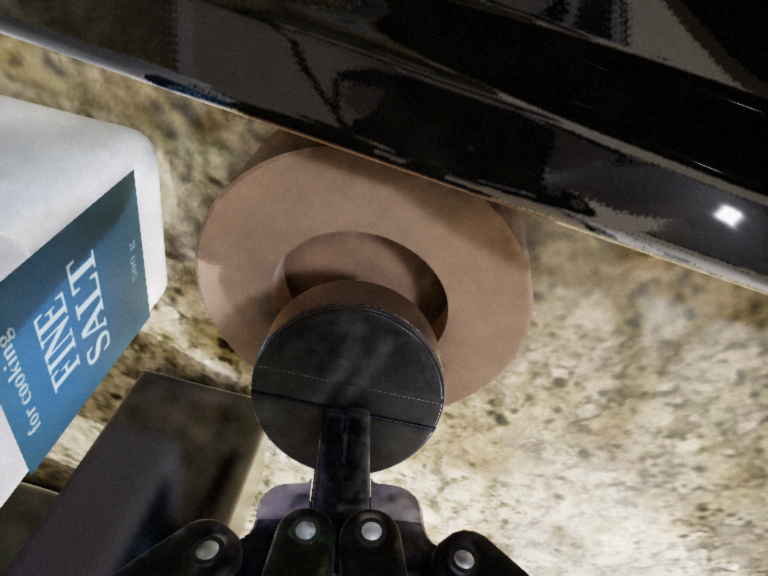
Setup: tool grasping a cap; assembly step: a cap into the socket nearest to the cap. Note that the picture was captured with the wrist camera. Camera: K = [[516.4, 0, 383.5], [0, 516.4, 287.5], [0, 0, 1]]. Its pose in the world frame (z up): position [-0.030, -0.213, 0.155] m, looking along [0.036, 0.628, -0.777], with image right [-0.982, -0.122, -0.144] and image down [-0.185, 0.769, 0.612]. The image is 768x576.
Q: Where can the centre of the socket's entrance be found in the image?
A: (358, 307)
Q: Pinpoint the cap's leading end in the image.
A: (352, 360)
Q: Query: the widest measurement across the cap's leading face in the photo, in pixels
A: 173
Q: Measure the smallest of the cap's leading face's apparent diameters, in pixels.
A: 151
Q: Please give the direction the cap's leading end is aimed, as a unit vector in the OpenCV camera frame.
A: [0.01, -0.37, 0.93]
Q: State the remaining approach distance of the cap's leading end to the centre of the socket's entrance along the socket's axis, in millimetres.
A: 9 mm
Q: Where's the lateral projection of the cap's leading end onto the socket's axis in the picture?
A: (353, 326)
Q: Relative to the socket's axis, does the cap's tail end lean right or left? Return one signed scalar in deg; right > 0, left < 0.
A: 3.7
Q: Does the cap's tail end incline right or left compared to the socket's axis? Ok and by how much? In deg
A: 3.7 degrees right
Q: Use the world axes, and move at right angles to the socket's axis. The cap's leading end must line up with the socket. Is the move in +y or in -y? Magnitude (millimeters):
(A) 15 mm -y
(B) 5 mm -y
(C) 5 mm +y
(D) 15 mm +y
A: A
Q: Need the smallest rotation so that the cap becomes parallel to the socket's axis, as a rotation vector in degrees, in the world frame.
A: [-17, 6, 0]
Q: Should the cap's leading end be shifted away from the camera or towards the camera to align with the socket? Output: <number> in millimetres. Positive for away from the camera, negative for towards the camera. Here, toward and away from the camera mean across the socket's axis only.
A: -15
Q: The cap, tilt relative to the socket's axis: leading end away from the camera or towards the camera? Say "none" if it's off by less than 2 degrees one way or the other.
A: Away
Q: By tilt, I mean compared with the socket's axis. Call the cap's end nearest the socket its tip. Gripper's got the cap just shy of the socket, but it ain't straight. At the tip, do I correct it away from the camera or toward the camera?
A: Toward
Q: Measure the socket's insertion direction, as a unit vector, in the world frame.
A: [0.00, 0.00, -1.00]
